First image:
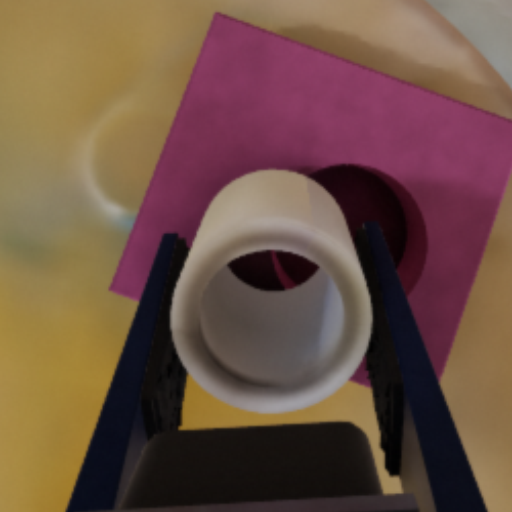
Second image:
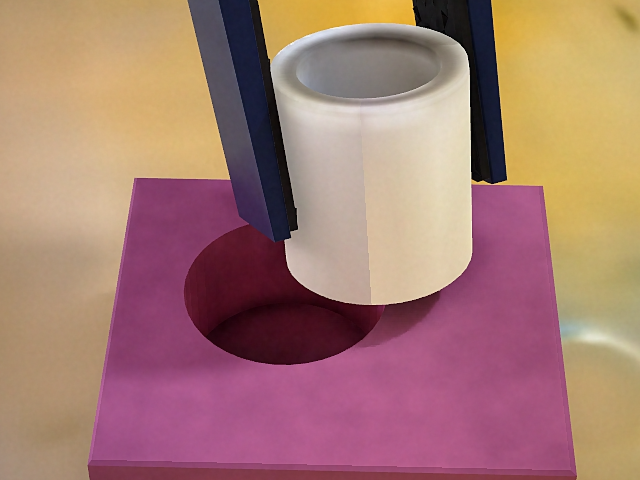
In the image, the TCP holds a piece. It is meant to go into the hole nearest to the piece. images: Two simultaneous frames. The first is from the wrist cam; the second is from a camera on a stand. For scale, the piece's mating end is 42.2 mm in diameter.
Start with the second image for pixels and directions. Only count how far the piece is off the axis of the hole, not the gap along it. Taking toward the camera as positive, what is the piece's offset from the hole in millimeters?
-6.4 mm
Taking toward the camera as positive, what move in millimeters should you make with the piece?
6.4 mm
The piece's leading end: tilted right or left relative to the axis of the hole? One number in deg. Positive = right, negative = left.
+4
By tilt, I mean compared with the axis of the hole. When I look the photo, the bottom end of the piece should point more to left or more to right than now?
left
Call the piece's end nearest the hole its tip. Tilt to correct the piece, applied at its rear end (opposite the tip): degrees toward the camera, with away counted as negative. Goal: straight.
12°
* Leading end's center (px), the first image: [274, 240]
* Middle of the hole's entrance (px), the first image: [349, 242]
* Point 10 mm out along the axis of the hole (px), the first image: [353, 247]
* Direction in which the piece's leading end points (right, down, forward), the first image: [-0.01, -0.16, 0.99]
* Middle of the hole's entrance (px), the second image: [285, 288]
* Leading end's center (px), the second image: [379, 255]
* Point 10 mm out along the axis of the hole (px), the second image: [285, 257]
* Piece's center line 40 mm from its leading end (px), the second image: [370, 96]
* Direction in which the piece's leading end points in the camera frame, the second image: [0.07, 0.85, 0.52]
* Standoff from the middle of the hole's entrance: 4.8 mm
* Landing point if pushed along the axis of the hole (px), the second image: [378, 269]
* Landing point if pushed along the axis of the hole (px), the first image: [274, 238]
